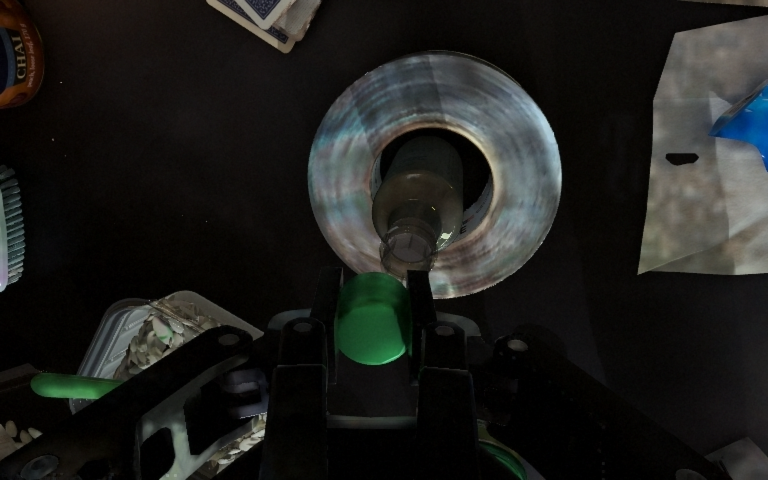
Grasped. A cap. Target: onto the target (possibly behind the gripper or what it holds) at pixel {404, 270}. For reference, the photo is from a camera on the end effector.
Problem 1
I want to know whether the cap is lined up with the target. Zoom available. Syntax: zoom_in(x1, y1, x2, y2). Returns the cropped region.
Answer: zoom_in(310, 220, 480, 390)
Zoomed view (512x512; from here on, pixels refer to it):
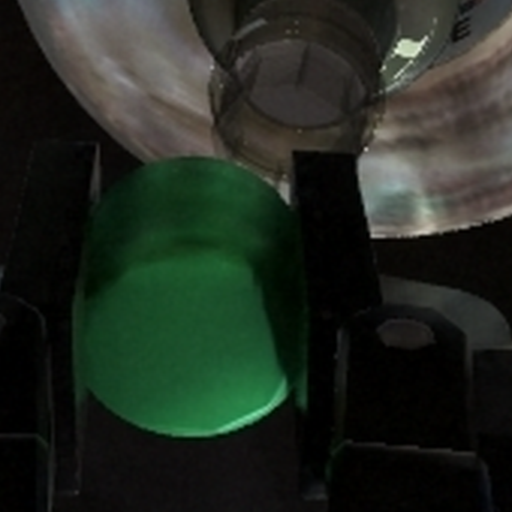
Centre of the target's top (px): [284, 150]
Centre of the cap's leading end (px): [192, 251]
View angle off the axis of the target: 27°
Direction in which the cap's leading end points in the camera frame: [-0.01, -0.42, 0.91]
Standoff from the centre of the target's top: 34.0 mm
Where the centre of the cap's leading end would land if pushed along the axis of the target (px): [231, 126]

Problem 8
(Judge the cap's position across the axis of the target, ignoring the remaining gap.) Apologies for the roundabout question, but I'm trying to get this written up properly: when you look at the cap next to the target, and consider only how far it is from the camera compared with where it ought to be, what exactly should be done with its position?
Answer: Move it farther from the camera

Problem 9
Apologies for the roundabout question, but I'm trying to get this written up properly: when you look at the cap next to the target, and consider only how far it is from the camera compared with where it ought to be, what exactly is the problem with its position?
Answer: It's too close to the camera

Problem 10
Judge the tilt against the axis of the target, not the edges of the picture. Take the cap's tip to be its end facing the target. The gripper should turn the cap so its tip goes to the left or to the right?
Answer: So the tip goes to the right.

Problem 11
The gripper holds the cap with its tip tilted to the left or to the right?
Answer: The tip is tilted to the left.

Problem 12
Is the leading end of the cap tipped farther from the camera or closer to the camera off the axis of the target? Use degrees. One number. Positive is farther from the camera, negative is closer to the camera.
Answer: 0

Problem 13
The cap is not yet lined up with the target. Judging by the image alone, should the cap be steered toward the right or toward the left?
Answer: Toward the right

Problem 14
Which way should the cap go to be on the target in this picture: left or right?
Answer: right
